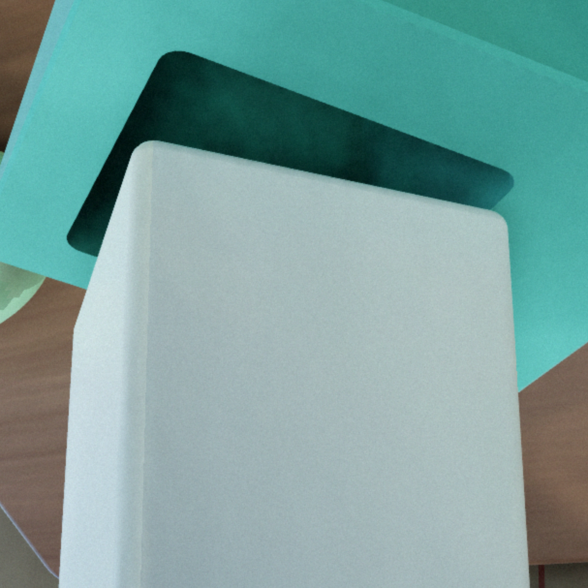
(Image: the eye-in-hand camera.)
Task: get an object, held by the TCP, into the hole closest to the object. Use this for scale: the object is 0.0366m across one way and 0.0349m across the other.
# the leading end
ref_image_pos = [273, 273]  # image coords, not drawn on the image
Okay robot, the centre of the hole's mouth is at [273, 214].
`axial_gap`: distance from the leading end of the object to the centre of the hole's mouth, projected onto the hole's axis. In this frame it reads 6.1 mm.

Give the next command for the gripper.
Tilt the object's tail end 4.6° to the left, pivoting on its leading end. Roll it 6.7° clockwise, as seen from its tail end. Shift the object 0.6 mm to the left and 2.0 mm toward the viewer. Then slide it straight in.

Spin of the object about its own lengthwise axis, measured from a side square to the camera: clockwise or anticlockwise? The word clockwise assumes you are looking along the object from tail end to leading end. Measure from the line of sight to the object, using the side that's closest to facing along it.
clockwise
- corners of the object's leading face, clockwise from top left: [137, 129], [513, 208], [377, 382], [72, 327]
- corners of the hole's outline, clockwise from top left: [166, 43], [524, 177], [354, 342], [61, 245]
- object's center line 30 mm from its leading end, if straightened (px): [244, 562]
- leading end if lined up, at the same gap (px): [268, 261]
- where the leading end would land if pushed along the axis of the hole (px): [278, 226]
